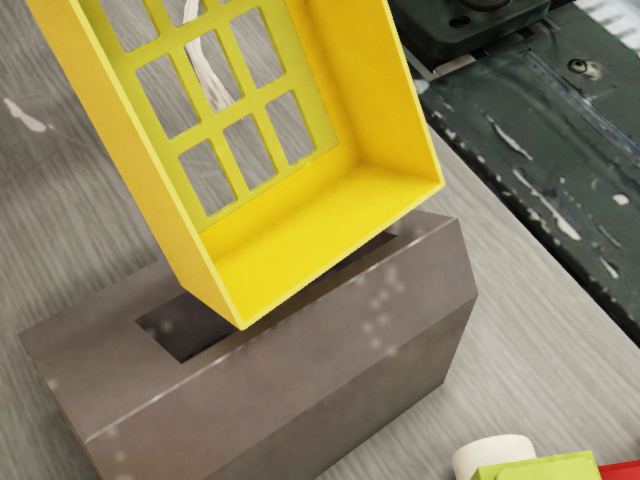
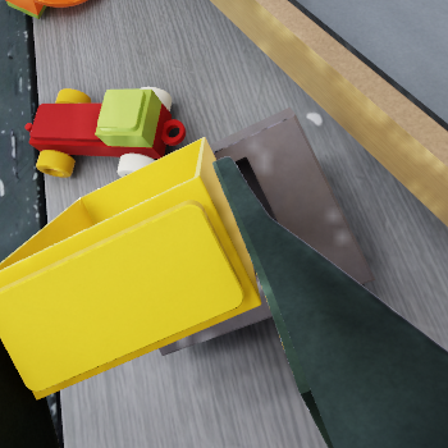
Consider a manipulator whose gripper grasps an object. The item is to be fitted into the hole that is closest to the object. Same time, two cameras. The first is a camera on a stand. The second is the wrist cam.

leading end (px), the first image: (312, 237)
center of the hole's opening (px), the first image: (264, 278)
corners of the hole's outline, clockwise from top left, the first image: (132, 321), (325, 215), (399, 235), (181, 364)
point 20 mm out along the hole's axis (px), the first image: (238, 213)
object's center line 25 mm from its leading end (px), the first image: (274, 150)
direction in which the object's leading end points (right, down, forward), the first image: [0.35, 0.82, 0.46]
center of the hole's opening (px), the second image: (197, 223)
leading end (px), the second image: (157, 202)
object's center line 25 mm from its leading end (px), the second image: (150, 217)
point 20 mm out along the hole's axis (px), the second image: (193, 240)
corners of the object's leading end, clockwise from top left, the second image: (77, 199), (205, 136), (240, 207), (112, 266)
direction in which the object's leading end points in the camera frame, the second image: [0.12, -0.10, 0.99]
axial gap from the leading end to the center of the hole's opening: 12.0 mm
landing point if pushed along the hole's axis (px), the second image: (161, 194)
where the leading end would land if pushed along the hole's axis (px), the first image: (327, 278)
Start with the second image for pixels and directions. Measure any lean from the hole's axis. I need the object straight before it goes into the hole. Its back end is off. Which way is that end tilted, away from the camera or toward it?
Toward the camera.
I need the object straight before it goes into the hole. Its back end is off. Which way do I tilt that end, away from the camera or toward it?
Away from the camera.
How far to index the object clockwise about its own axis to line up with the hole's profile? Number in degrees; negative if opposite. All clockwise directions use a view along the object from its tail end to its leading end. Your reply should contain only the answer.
0
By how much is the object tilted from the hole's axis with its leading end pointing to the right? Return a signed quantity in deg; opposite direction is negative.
-1
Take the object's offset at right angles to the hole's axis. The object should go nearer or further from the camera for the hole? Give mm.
Further, 6.9 mm.
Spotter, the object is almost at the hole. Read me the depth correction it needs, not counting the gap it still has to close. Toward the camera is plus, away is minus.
-6.9 mm
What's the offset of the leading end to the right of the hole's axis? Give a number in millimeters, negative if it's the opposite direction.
-20.1
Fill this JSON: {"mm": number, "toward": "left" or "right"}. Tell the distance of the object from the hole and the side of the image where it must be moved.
{"mm": 20.1, "toward": "right"}
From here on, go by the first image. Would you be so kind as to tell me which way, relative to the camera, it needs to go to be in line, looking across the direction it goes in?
Away from the camera
